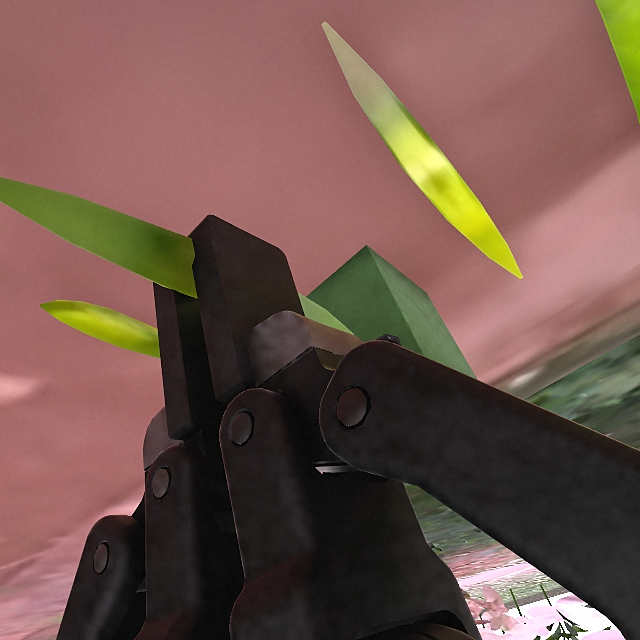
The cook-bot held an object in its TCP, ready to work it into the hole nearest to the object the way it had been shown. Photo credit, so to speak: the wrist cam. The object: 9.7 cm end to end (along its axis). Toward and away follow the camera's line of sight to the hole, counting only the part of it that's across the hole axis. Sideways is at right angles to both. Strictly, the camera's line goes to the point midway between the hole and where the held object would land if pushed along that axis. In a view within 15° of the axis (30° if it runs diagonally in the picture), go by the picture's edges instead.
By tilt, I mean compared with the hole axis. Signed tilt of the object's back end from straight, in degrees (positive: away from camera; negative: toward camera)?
-5°
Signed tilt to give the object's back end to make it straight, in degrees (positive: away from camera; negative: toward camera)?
+5°
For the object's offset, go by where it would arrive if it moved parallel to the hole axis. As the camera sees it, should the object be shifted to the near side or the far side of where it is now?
the far side
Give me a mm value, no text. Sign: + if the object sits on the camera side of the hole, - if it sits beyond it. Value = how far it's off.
1.7
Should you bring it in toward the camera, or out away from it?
Out away from it
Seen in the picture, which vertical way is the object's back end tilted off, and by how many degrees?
Down, 4°
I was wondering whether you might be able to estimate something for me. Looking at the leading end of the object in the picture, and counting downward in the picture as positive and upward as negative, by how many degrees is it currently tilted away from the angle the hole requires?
-4°
